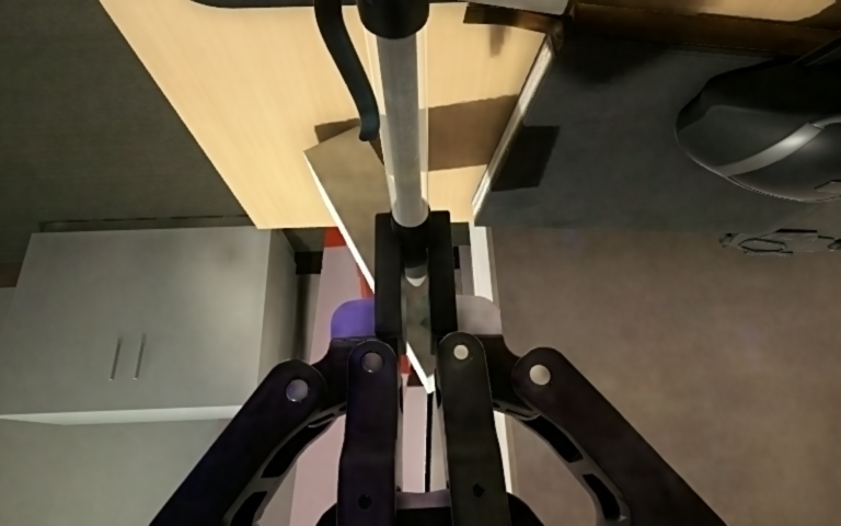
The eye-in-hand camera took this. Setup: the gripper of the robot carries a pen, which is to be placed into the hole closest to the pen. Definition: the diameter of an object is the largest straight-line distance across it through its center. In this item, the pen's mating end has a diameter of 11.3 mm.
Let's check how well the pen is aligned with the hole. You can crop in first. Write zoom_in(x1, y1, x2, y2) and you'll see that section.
zoom_in(370, 230, 500, 360)
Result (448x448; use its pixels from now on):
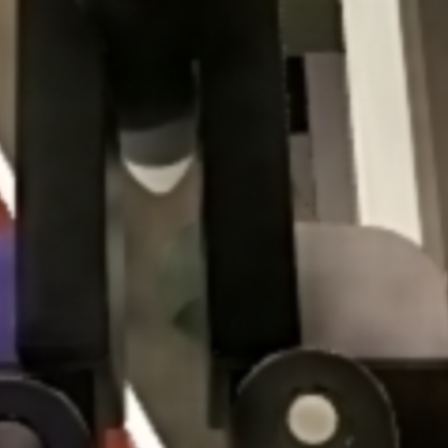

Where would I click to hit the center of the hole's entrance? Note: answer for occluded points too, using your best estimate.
(220, 279)

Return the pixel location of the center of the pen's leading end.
(160, 177)

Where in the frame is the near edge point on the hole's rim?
(225, 345)

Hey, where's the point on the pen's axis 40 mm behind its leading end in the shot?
(145, 19)

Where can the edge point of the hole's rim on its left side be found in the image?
(153, 283)

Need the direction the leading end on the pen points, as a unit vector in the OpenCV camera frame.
[0.02, 0.38, 0.93]

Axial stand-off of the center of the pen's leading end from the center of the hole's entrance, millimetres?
25.0 mm

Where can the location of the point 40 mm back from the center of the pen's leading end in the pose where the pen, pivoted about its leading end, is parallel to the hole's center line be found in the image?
(143, 18)

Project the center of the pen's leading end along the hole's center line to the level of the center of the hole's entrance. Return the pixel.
(167, 247)

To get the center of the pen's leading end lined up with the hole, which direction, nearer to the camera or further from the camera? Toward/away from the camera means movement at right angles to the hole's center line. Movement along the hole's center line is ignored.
nearer
